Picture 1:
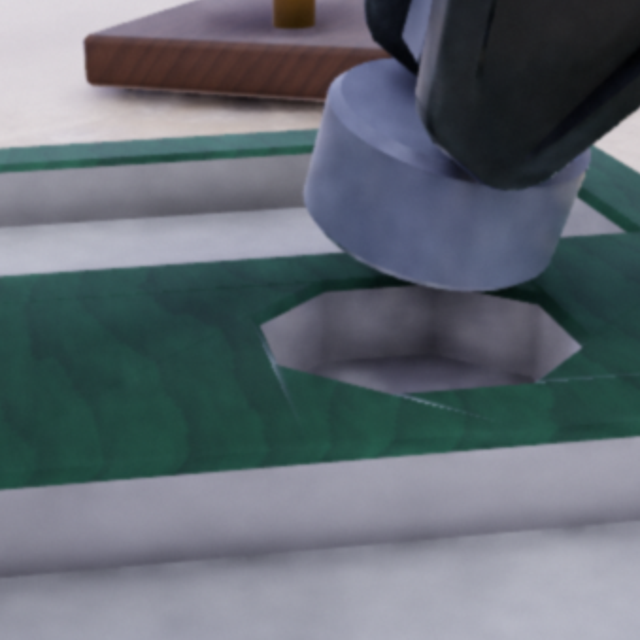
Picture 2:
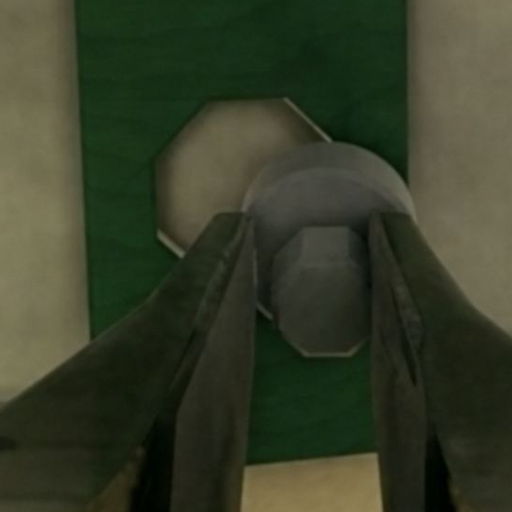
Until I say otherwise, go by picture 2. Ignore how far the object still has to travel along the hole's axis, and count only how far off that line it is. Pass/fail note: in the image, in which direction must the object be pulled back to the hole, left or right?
Left

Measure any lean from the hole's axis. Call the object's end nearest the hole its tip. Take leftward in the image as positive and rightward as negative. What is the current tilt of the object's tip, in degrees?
-13°

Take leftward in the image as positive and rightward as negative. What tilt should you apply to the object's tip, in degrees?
13°

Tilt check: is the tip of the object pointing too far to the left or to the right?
right

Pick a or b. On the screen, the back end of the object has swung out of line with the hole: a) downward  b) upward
a

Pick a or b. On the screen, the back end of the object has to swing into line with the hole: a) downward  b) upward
b

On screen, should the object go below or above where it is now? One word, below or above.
above
